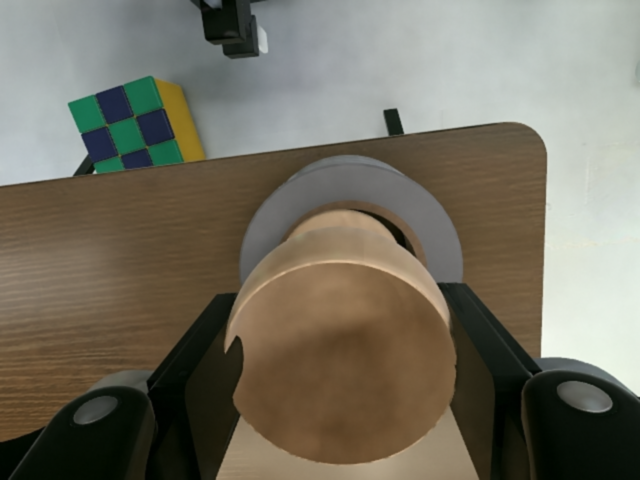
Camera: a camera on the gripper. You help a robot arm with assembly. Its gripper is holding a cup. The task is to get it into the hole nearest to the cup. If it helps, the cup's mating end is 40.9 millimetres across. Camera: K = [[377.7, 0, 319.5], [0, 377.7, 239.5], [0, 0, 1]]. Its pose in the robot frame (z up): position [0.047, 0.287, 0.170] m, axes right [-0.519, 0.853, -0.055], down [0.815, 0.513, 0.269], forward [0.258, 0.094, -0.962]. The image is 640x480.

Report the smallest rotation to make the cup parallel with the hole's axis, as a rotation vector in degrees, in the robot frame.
[0, 0, 0]
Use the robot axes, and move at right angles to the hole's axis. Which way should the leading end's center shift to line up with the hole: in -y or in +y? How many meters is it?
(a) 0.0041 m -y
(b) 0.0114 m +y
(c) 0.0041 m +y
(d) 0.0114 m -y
c
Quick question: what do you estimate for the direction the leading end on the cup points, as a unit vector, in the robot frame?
[0.00, 0.01, -1.00]
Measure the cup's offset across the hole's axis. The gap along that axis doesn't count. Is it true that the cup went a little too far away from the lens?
No
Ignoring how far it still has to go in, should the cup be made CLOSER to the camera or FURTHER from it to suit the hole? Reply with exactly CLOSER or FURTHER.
FURTHER
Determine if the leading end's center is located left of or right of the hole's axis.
left
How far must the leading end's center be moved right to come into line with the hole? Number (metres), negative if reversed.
0.0027
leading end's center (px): [340, 268]
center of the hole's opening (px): [349, 276]
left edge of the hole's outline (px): [281, 277]
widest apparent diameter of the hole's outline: 138 px
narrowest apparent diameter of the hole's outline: 128 px
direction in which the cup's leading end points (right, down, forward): [0.06, -0.27, 0.96]
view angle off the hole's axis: 21°
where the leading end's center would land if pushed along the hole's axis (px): [340, 267]
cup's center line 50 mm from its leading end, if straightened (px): [340, 349]
